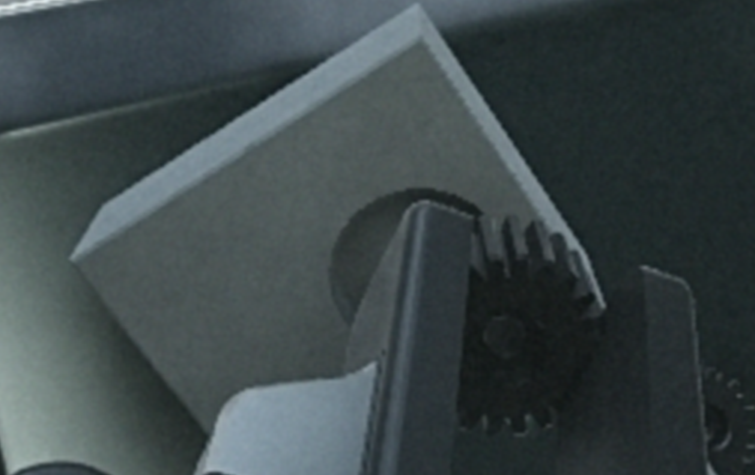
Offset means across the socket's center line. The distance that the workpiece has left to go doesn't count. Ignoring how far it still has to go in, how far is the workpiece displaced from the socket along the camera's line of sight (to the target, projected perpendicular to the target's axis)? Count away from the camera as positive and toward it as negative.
-4.9 mm
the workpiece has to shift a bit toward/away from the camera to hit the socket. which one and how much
away, 4.9 mm
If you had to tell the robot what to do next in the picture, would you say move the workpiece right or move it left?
I'd say move it left.
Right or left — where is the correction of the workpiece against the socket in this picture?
Left
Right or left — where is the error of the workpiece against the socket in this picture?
Right
